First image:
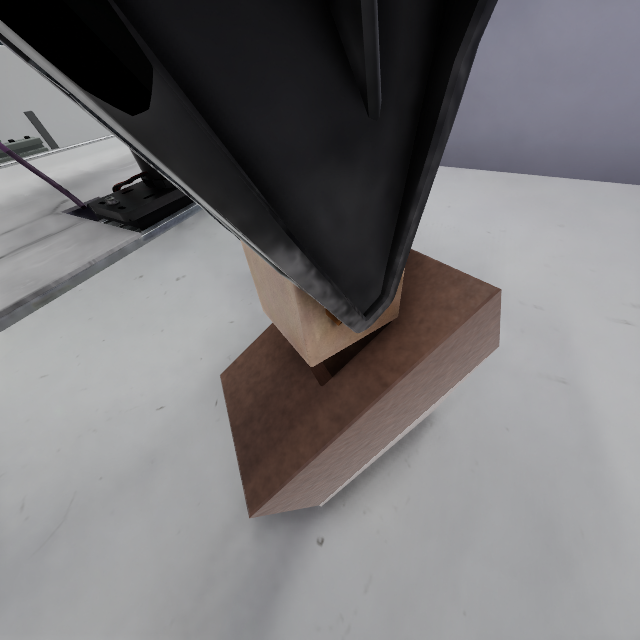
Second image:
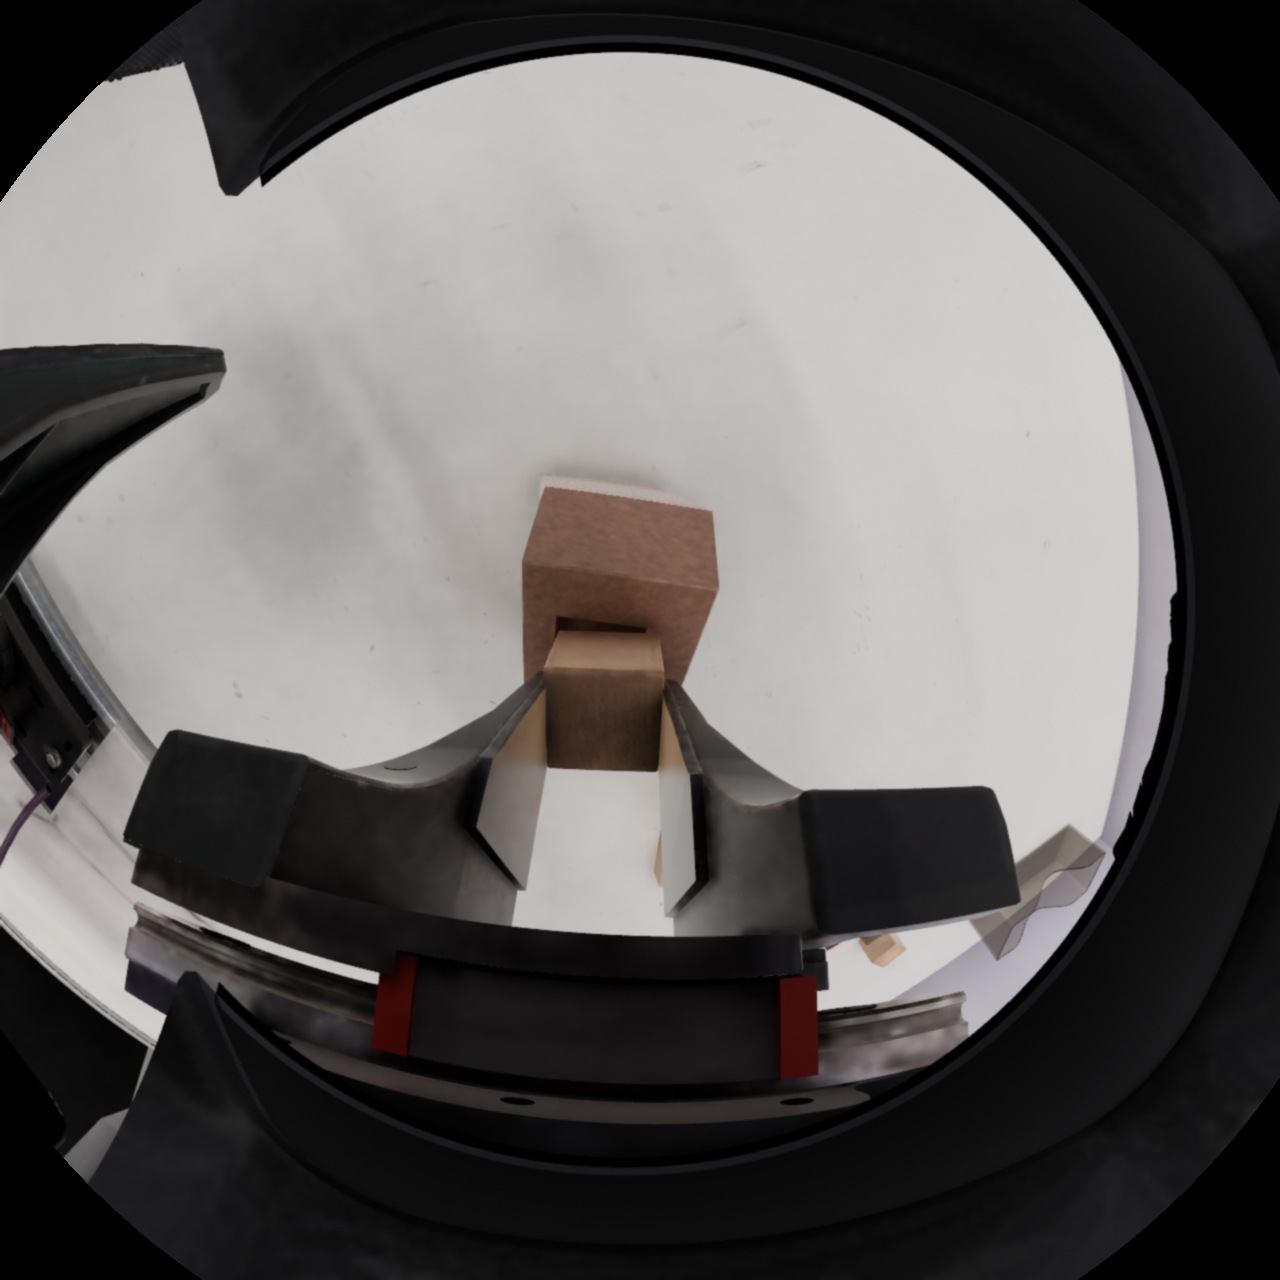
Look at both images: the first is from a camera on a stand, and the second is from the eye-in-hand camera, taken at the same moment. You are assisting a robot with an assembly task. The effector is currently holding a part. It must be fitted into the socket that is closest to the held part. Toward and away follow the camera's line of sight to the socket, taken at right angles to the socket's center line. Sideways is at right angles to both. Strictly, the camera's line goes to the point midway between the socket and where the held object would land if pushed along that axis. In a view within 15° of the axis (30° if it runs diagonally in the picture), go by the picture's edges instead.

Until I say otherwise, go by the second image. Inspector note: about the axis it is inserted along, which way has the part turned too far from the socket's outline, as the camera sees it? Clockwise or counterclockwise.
counterclockwise
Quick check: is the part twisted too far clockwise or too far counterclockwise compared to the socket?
counterclockwise
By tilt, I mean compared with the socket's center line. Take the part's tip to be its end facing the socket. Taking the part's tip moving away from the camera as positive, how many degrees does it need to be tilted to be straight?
-31°
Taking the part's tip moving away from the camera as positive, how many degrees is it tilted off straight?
31°
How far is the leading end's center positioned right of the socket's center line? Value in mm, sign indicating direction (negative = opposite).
3.8
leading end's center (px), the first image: (326, 314)
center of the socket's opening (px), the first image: (333, 322)
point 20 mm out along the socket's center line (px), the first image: (298, 289)
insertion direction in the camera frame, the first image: [0.53, 0.47, 0.71]
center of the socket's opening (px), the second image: (598, 654)
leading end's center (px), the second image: (607, 677)
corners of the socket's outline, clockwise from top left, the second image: (550, 615), (656, 629), (639, 688), (547, 676)
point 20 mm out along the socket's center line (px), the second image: (592, 707)
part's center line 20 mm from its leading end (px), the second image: (604, 705)
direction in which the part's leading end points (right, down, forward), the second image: [-0.01, -0.33, 0.94]
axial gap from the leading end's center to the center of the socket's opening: 8.8 mm
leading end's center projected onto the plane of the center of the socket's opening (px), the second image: (609, 655)
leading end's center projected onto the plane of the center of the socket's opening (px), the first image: (339, 327)
